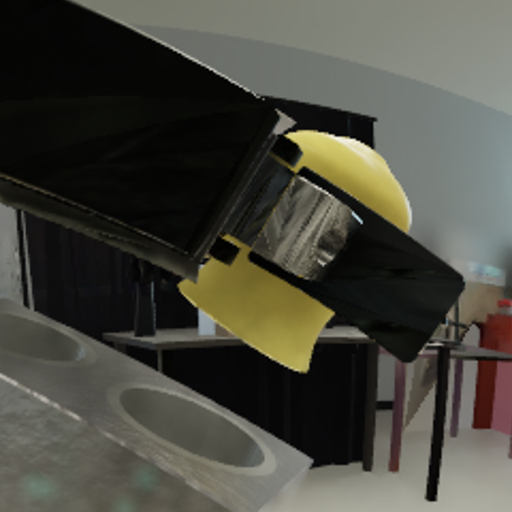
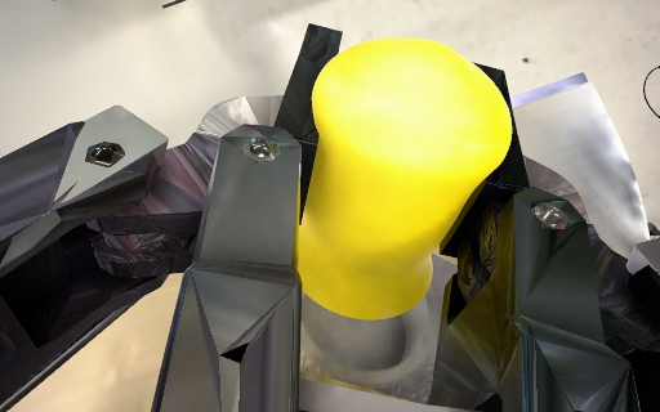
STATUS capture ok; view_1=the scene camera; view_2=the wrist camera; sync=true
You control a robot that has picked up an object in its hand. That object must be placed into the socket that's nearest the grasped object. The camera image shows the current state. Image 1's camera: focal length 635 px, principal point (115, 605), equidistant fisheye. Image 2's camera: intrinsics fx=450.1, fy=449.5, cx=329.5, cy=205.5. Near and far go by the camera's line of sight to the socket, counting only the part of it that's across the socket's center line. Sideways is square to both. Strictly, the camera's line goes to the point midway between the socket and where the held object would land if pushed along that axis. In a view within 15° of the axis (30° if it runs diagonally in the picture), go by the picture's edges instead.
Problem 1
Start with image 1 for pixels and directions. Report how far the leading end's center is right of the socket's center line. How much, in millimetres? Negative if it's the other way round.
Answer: 0.9
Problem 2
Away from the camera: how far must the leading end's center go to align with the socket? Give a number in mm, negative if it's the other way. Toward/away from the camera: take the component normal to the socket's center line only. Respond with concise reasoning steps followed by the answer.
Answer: Image 1: leading end at (242, 327), socket at (193, 424)
Image 2: leading end at (358, 252), socket at (364, 303)
Let g be the gap along the axis, d the offset away from image 1's camera, and s the offset to the right in image 1
s ≈ 0.9 mm
In image 1 it looks 24.6 mm out along the axis: 0.95 g + 0.3 d = 24.6
In image 2 it looks -6.4 mm across the axis (right is positive): -0.96 d - 0.29 s = -6.4
Solving: g = 23.9 mm, d = 6.4 mm
Answer: -6.4
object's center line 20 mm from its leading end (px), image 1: (293, 255)
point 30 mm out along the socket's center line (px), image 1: (249, 303)
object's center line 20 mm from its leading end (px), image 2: (381, 191)
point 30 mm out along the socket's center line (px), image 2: (392, 250)
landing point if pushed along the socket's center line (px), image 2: (341, 294)
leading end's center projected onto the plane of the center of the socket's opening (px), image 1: (200, 419)
